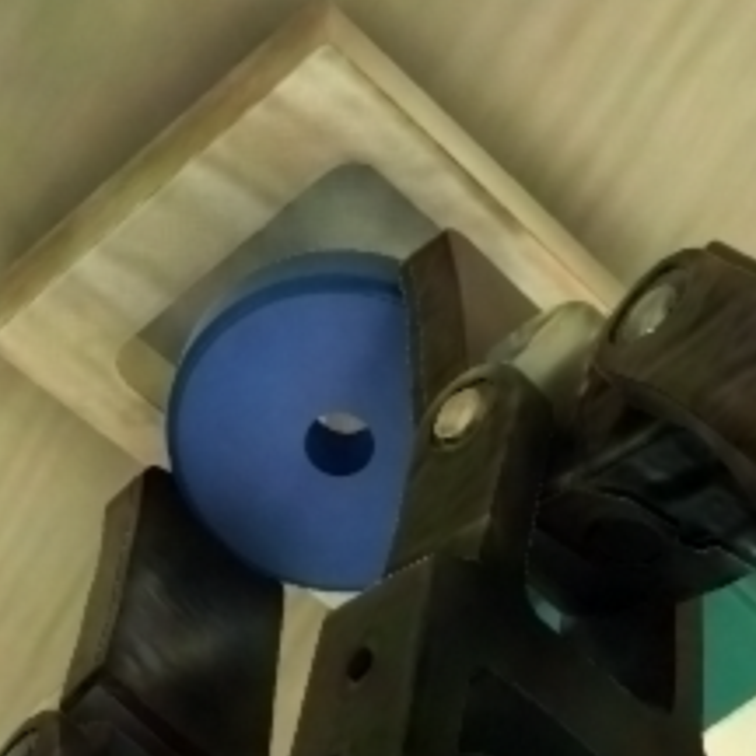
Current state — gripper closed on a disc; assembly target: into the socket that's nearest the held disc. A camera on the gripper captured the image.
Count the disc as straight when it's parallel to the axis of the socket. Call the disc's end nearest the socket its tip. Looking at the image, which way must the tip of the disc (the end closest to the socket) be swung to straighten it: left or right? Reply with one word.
left

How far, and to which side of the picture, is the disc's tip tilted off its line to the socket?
7° to the right

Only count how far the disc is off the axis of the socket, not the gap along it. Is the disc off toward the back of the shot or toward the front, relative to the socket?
Toward the front

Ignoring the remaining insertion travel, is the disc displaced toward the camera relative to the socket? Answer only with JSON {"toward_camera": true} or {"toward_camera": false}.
{"toward_camera": true}

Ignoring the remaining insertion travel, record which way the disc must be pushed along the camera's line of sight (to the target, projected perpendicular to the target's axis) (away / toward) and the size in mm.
Away, 1.6 mm

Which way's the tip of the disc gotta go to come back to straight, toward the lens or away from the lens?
Toward
